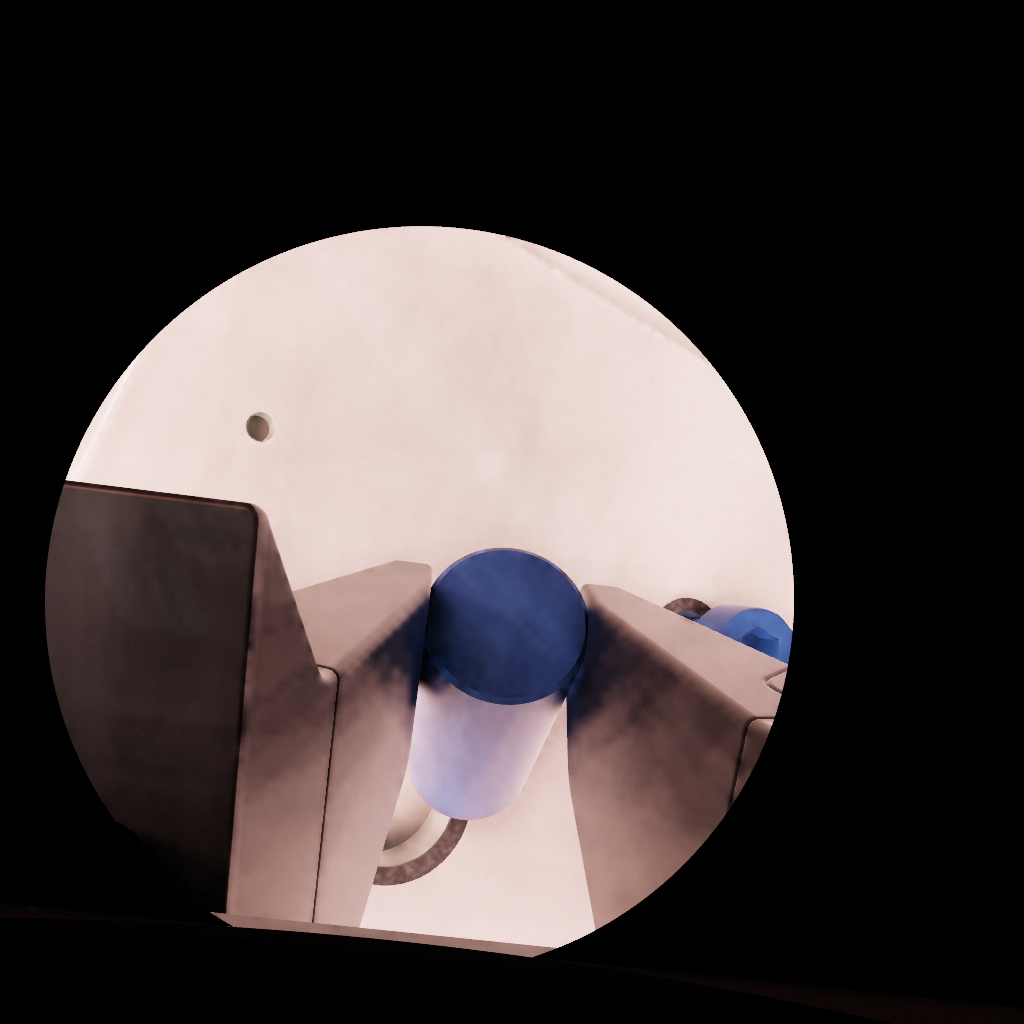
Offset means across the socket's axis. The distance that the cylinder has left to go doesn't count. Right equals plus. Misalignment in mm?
8.1 mm
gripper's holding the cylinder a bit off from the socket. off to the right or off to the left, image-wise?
to the right
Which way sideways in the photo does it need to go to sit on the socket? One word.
left
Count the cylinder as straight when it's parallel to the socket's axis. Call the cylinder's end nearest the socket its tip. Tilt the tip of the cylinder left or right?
Left
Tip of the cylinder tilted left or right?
Right
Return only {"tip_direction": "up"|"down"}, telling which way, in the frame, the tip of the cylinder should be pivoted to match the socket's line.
{"tip_direction": "up"}
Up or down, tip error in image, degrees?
Down 26°
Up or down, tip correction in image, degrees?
Up 26°
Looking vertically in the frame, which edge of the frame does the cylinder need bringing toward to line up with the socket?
The bottom edge
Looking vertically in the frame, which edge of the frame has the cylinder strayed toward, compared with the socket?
The top edge
